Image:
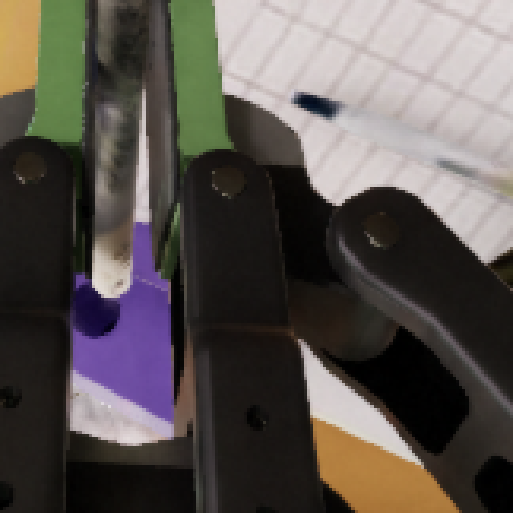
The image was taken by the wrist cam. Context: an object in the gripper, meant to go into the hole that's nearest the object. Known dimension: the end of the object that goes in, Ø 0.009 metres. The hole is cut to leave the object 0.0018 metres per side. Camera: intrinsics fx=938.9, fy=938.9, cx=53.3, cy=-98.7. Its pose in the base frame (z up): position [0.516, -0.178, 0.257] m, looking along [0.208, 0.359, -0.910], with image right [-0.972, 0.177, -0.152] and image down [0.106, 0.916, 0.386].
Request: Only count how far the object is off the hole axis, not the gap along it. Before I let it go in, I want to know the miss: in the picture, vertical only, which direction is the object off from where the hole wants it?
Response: Up
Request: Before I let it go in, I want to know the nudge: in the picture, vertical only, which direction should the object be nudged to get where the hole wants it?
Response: Down
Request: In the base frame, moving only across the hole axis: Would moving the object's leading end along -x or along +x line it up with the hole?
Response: +x
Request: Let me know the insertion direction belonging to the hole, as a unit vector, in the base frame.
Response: [0.00, 0.85, -0.52]
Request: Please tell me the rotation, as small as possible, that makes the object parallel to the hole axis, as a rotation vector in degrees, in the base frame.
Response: [-14, 6, 10]
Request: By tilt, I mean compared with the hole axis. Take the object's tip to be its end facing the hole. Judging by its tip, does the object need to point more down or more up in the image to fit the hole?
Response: up
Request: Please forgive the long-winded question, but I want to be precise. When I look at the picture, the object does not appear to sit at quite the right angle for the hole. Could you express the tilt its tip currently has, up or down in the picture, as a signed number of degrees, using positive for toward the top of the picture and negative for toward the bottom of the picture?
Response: -13.9°
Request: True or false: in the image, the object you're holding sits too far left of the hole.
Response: False
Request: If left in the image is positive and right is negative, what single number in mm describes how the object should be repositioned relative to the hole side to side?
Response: +6.5 mm
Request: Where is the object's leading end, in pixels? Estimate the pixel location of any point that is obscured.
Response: (111, 278)
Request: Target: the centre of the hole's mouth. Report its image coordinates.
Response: (94, 309)
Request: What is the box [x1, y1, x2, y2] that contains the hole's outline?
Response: [68, 281, 120, 337]
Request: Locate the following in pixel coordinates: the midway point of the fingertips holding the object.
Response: (122, 5)
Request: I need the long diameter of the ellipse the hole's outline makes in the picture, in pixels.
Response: 57 px
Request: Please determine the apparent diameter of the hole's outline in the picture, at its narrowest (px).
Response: 52 px
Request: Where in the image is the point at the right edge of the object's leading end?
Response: (130, 279)
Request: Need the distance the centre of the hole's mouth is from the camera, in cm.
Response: 24.3 cm
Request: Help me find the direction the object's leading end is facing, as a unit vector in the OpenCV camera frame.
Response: [0.02, 0.77, 0.64]
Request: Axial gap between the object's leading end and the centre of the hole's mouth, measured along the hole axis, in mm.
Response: 12.5 mm
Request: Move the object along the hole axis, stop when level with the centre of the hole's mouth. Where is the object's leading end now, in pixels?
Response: (120, 292)
